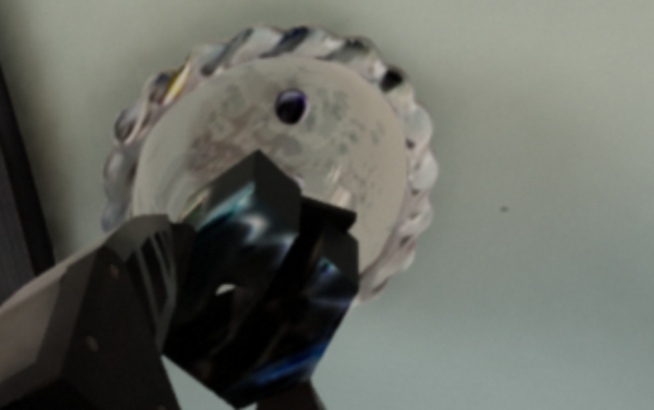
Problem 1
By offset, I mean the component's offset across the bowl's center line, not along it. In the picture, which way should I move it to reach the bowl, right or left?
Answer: right
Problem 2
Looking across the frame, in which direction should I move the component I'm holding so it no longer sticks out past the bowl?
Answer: To the right.
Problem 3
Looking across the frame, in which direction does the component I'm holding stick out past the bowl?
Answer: To the left.
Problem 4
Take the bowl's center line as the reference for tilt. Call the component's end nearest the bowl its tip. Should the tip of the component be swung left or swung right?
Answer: It should be swung left.
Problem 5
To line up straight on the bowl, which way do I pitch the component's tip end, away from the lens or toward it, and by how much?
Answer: Away from the lens, 4°
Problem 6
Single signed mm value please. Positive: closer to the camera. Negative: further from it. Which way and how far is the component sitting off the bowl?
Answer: -1.1
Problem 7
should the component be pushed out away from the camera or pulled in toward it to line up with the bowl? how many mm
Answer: pulled in toward the camera, 1.1 mm
